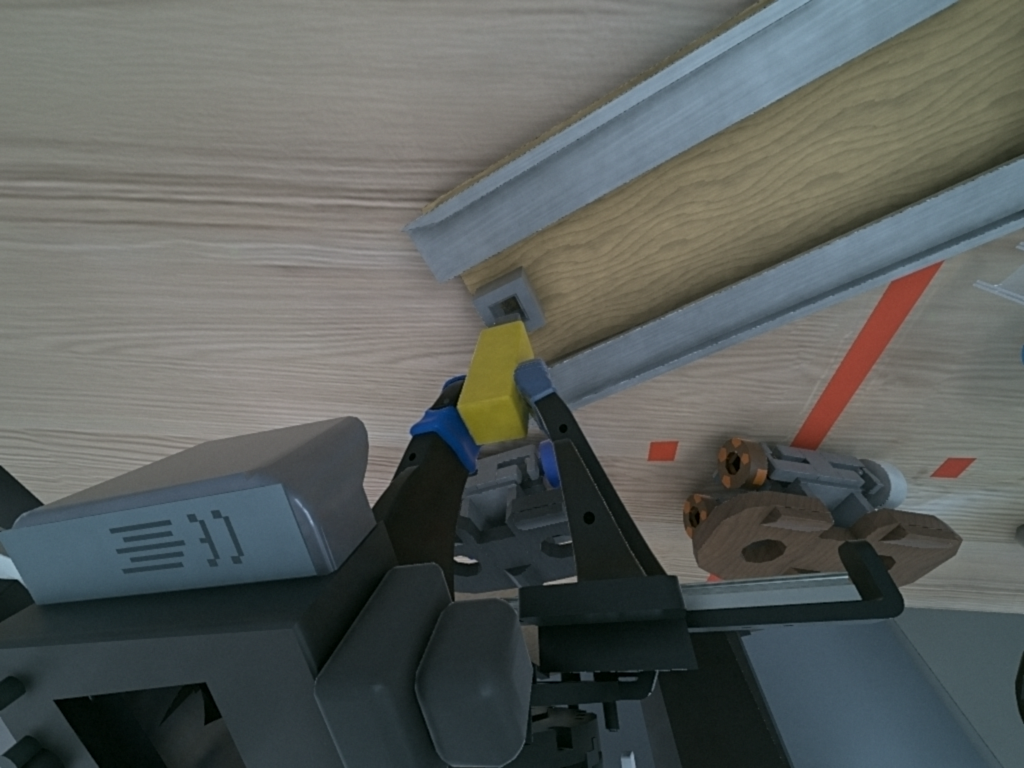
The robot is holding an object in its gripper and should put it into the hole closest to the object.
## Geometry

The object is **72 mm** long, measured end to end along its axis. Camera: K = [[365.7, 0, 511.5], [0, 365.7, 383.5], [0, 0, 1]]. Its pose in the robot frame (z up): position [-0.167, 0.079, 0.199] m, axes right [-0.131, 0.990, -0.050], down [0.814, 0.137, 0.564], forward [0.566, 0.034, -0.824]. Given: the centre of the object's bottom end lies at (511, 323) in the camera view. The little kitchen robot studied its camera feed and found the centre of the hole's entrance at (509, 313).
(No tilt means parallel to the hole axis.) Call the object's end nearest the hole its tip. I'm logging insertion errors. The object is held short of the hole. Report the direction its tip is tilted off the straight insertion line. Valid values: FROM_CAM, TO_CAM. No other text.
TO_CAM

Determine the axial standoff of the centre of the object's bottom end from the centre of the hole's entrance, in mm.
6.5 mm

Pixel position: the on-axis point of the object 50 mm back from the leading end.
(499, 384)

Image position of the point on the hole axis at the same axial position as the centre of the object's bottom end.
(508, 318)

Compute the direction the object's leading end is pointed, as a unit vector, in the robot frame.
[-0.05, 0.03, -1.00]

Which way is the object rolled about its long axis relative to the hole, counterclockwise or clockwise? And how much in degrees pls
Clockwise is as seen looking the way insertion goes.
clockwise, 9.9°

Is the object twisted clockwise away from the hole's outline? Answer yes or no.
Yes

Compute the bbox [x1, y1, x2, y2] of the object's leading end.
[497, 311, 525, 335]

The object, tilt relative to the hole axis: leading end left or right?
right

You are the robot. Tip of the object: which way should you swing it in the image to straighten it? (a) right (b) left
b

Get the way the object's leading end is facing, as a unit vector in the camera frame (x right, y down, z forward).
[0.09, -0.60, 0.79]

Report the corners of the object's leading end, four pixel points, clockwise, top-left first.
(497, 316), (518, 311), (525, 330), (504, 335)

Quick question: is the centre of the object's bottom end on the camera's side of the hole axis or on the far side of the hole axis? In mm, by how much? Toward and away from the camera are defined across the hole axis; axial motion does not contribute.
far side, 2.4 mm

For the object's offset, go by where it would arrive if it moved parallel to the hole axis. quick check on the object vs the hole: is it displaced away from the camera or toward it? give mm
away from the camera, 2.4 mm

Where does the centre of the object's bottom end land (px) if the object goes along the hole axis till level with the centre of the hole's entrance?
(512, 318)

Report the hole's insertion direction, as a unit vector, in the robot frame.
[0.00, 0.00, -1.00]

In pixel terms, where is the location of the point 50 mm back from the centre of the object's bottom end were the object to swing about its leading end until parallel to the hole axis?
(504, 379)

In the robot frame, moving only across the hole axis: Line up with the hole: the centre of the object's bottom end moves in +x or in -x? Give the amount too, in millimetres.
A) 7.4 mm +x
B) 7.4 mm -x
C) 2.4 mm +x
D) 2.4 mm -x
D
